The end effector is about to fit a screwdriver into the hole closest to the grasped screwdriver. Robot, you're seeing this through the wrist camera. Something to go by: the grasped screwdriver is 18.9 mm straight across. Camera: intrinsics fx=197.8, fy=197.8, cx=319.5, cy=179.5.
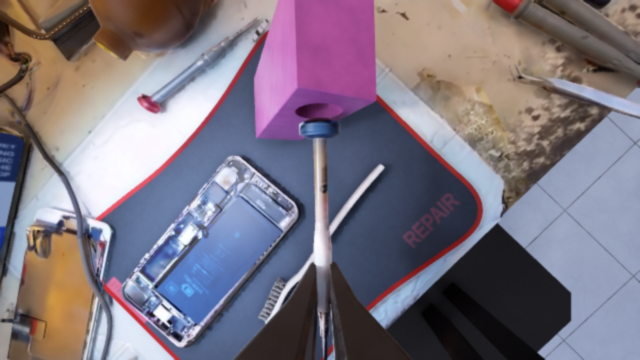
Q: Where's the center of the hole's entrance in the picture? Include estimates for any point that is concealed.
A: (318, 112)
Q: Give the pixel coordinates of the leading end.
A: (319, 120)
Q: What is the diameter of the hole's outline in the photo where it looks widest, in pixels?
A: 47
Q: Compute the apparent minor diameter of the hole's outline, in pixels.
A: 16
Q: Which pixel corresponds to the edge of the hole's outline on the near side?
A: (318, 103)
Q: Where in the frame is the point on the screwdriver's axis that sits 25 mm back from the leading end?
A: (320, 174)
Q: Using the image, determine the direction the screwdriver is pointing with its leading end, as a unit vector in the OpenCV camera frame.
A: [-0.02, -0.99, -0.11]
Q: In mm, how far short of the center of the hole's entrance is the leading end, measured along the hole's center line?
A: 4.7 mm
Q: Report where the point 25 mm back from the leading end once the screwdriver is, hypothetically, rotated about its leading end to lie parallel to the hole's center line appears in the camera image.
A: (321, 174)
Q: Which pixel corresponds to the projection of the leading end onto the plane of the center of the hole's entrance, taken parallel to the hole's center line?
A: (319, 109)
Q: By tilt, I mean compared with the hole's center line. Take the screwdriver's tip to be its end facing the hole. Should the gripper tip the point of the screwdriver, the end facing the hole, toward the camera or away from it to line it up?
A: Away from it
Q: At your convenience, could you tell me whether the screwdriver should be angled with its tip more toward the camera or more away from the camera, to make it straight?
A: Away
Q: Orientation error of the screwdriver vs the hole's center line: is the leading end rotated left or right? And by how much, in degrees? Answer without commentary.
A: 1° right
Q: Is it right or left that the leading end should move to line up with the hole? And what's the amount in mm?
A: 0.2 mm left
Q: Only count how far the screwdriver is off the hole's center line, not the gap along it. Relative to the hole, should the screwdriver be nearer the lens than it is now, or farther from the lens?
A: Farther
